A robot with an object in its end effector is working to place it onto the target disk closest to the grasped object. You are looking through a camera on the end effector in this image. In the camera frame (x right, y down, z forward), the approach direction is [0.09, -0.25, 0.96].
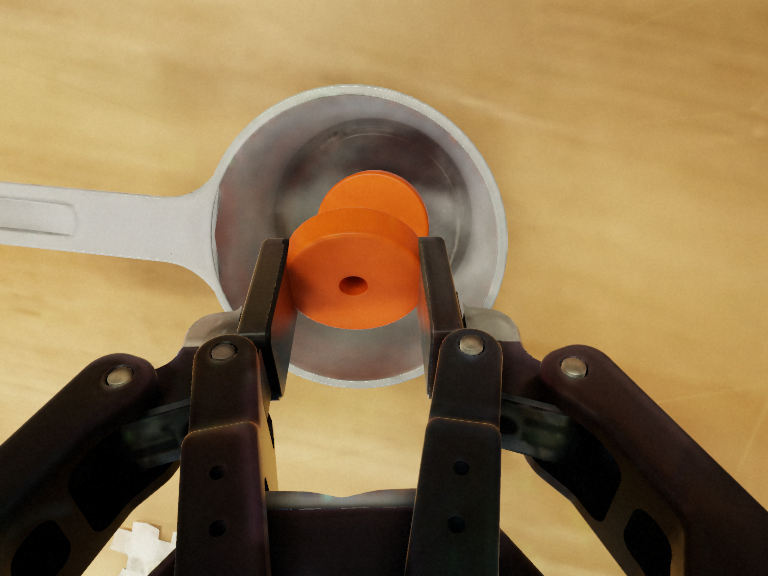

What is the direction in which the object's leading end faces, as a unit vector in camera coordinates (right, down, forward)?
[-0.02, -0.75, 0.66]
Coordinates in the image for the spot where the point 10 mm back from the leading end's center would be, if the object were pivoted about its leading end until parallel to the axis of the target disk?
[349, 267]
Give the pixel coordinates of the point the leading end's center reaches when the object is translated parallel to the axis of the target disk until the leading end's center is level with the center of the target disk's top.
[370, 237]
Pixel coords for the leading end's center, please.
[355, 258]
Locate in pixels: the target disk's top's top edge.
[371, 171]
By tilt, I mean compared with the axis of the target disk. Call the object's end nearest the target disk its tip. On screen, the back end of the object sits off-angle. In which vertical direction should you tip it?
Up
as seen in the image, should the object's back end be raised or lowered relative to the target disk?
it should be raised.
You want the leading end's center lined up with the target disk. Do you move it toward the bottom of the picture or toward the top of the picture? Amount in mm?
2.5 mm up
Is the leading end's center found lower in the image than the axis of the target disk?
Yes
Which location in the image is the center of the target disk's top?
[371, 229]
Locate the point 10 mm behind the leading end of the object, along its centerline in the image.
[354, 287]
